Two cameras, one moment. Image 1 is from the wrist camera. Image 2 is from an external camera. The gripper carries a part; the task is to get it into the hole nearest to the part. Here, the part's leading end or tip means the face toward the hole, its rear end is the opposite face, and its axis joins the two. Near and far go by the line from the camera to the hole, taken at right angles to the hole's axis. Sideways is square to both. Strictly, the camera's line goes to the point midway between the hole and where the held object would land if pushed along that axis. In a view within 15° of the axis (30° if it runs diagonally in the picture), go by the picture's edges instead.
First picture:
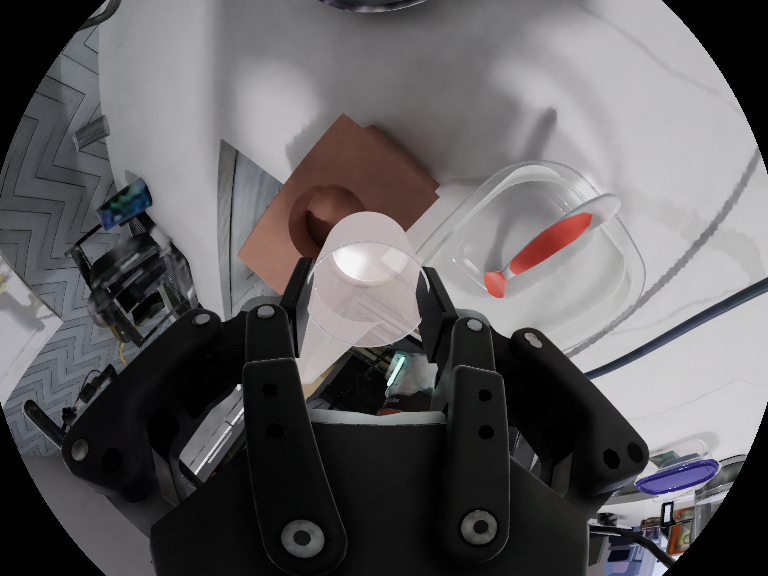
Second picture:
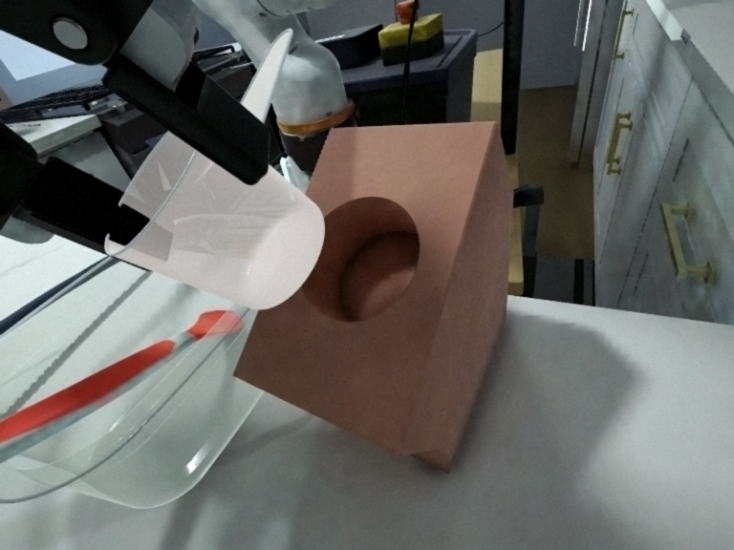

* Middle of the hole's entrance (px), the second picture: (355, 256)
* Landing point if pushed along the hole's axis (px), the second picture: (294, 262)
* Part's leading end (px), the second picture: (284, 255)
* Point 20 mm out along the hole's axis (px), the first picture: (315, 231)
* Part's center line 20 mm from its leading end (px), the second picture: (238, 228)
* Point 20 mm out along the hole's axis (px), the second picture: (324, 231)

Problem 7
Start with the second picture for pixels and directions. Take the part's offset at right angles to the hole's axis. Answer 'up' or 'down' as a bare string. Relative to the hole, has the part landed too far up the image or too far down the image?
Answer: down

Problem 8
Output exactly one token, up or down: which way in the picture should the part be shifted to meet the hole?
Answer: up
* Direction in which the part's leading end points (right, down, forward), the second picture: [0.60, 0.41, 0.68]

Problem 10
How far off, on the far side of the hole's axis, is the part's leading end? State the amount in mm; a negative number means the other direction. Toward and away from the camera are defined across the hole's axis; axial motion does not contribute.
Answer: 22
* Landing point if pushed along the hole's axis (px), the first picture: (368, 247)
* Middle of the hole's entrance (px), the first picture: (327, 226)

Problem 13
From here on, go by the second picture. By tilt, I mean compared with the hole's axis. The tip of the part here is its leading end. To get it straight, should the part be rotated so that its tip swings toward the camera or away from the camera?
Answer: Away from the camera

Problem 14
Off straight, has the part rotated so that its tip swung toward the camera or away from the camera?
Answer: Toward the camera
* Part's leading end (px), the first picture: (367, 250)

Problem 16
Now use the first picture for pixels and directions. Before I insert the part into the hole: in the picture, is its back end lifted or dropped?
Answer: Dropped

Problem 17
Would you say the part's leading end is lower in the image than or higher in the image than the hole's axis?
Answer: Lower

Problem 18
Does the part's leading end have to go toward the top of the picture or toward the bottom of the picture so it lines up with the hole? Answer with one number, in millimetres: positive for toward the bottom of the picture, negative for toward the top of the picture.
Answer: -12
